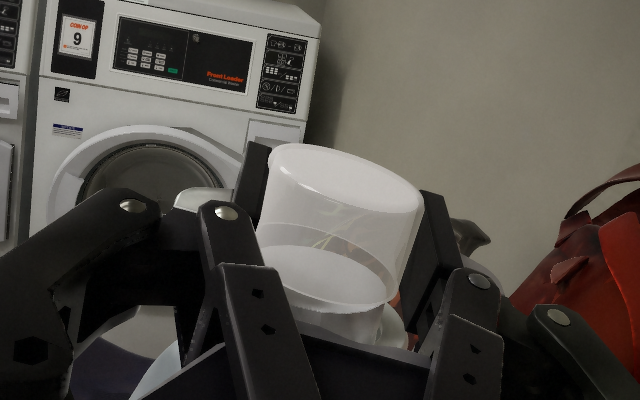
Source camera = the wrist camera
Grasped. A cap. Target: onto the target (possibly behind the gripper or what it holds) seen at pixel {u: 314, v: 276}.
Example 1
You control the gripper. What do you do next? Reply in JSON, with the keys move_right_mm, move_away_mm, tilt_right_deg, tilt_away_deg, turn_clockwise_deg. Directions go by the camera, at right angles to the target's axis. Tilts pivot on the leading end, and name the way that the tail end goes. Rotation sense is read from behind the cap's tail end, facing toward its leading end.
{"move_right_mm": -0.5, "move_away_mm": -3.9, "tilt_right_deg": -6, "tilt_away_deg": 0, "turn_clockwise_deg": 0}
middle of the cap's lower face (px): (319, 261)
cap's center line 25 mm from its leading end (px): (347, 178)
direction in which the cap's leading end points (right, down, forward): [-0.30, 0.90, 0.32]
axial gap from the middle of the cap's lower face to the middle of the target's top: 2.9 mm
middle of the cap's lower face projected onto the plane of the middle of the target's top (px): (317, 270)
